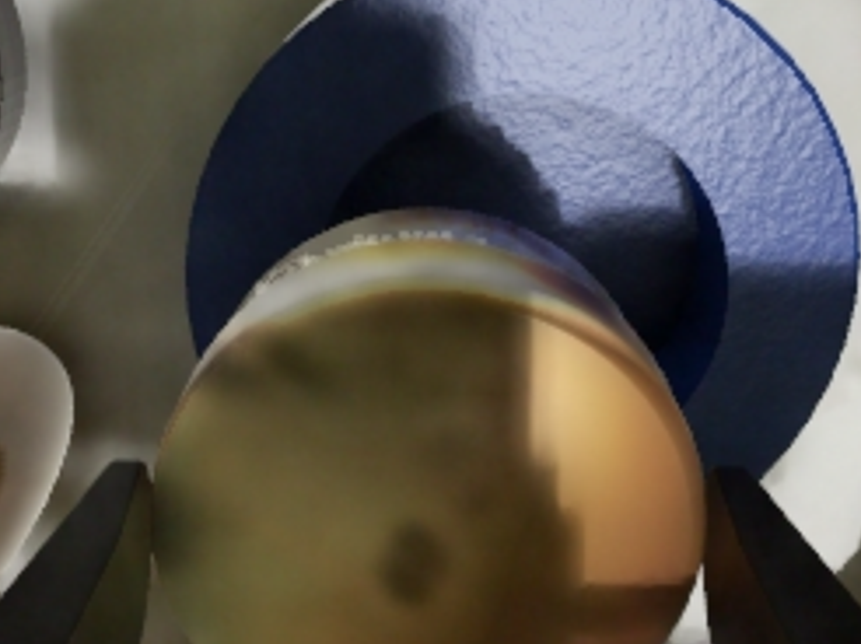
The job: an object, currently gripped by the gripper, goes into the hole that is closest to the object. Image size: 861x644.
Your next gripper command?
Shift the object 16.3 mm right and 8.5 mm to the near side. Then push it straight in.
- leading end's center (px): (427,420)
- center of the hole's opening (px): (518,306)
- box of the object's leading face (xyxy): [211, 206, 644, 600]
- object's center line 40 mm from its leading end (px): (425,552)
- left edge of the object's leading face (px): (214,436)
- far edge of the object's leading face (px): (444,601)
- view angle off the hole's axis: 21°
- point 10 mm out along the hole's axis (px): (521,327)
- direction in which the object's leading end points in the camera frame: [0.02, -0.43, 0.90]
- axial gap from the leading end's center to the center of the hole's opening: 24.8 mm
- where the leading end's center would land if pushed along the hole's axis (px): (428,358)
